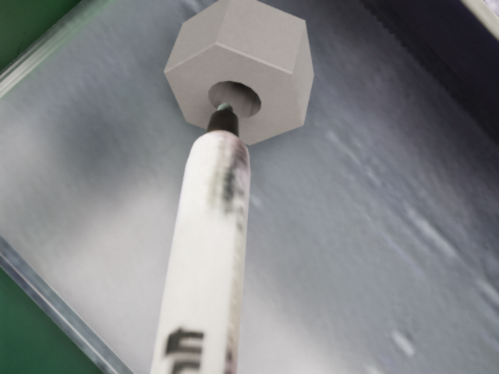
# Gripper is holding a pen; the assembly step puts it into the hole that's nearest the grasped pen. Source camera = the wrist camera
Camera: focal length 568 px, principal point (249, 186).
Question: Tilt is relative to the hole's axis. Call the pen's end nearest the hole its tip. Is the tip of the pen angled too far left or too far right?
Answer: Too far left
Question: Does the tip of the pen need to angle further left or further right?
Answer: Further right
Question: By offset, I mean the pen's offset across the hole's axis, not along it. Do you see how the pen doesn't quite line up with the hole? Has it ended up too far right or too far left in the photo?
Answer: It's ended up too far left.
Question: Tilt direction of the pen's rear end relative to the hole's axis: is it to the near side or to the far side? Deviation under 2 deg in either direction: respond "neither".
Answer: near side
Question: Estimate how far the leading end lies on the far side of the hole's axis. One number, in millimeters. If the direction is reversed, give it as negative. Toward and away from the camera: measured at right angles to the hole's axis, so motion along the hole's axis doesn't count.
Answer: 2.5
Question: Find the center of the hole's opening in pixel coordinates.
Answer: (234, 100)
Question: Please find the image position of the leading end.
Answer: (226, 105)
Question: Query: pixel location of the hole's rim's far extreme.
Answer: (229, 116)
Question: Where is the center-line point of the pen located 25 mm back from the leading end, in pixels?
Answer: (218, 169)
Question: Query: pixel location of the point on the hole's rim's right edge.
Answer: (260, 108)
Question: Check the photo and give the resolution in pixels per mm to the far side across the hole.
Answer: 2.3
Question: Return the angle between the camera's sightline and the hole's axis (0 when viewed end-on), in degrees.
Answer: 51
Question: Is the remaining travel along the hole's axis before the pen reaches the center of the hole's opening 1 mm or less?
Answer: yes
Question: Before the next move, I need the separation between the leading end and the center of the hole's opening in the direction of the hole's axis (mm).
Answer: 0.6
